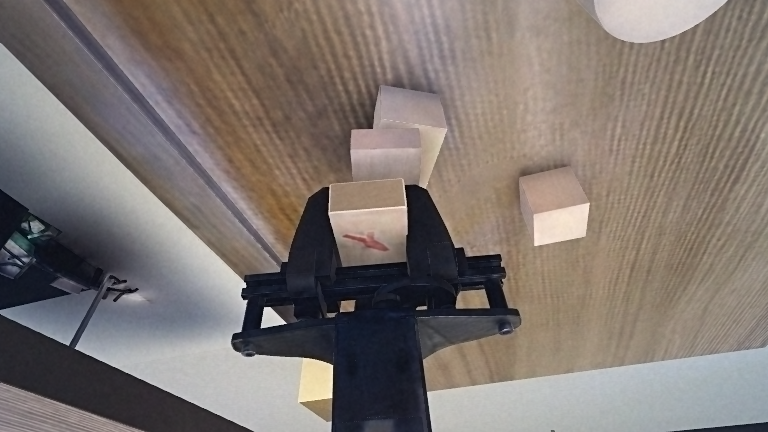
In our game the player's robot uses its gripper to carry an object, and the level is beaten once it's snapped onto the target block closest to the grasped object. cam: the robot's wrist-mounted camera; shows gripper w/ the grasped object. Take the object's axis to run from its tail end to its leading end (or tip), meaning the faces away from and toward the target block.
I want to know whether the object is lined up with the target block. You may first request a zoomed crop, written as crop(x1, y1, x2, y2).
crop(270, 100, 460, 290)
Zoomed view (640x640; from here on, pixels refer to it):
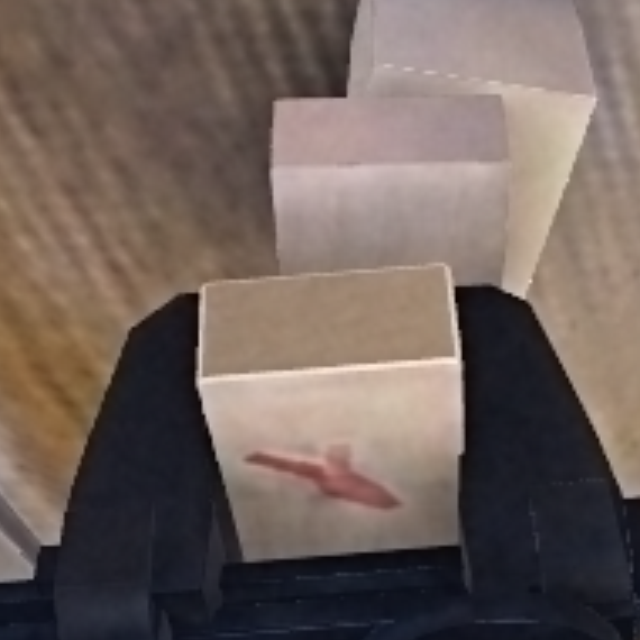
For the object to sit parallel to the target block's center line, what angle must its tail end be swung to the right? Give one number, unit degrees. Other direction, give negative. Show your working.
Leading end at (346, 429)
10 mm back along its center line: (349, 492)
If it were straight, that would be at (346, 488)
The difference has a component of 2.6 px to the right
At about 7.88 px/mm, that's 2.6 / 7.88 = 0.3 mm
Its tail end leans asin(0.3 / 10) = 2° that way, so its leading end points to the left
So: -2
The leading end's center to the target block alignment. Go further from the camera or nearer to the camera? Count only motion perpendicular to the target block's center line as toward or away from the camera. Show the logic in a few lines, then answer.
Leading end at (346, 429), target block at (392, 342)
Gap along the axis ≈ 13.2 mm
Pushed straight on, it lands at (346, 357)
Its miss has a component of 14.5 px further from the camera
Scale that way ≈ 5.1 px/mm
Offset = 14.5 / 5.1 = 2.8 mm
So: Nearer
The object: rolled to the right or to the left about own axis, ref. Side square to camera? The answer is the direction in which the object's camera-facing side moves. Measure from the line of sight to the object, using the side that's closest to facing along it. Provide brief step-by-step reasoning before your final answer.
Across its leading end, its midline runs from (237, 437) to (455, 420)
Square to the camera, that would run from (237, 434) to (455, 424)
So it's rolled about 3° to the left
So: Left
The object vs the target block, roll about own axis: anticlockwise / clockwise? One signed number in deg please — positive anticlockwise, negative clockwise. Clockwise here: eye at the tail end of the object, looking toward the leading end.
+3
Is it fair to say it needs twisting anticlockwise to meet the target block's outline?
No
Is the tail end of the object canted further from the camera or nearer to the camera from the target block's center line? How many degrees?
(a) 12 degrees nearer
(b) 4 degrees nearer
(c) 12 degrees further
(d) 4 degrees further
d
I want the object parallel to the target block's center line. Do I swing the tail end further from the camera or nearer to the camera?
Nearer
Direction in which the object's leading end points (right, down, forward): [-0.06, -0.78, 0.62]
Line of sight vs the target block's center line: 45 degrees
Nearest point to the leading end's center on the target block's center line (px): (395, 413)
